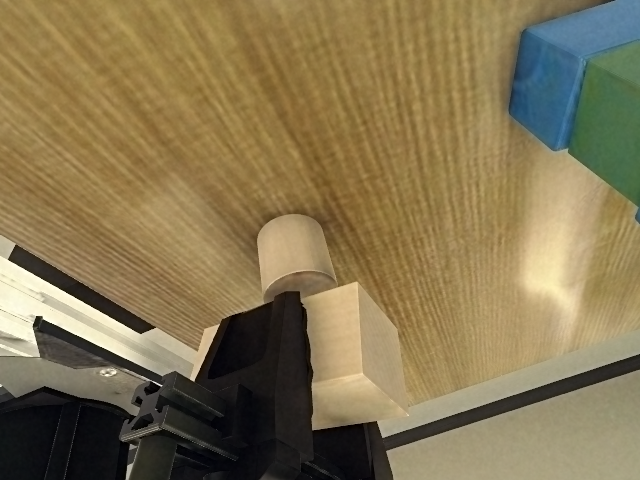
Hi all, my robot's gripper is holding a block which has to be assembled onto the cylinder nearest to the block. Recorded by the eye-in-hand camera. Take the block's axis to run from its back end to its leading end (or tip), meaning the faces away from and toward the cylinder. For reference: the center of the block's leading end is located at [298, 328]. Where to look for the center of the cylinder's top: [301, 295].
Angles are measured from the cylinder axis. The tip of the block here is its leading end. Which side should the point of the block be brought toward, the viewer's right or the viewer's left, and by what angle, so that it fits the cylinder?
The viewer's left, 14°
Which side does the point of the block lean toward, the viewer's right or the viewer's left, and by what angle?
The viewer's right, 14°
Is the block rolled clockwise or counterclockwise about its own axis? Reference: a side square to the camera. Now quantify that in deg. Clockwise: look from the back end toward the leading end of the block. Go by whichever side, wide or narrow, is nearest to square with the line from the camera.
Counterclockwise, 36 degrees
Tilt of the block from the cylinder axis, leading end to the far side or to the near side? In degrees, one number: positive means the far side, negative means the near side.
2
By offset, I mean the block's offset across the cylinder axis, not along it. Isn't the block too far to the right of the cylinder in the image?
No
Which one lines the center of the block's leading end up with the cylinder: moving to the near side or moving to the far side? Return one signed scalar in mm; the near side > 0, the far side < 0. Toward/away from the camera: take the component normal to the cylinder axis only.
-1
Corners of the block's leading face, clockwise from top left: [204, 328], [359, 279], [397, 328], [254, 363]
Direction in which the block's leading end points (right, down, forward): [0.05, -0.71, 0.71]
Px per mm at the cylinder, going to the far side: 1.5
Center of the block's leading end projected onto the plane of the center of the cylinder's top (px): [293, 295]
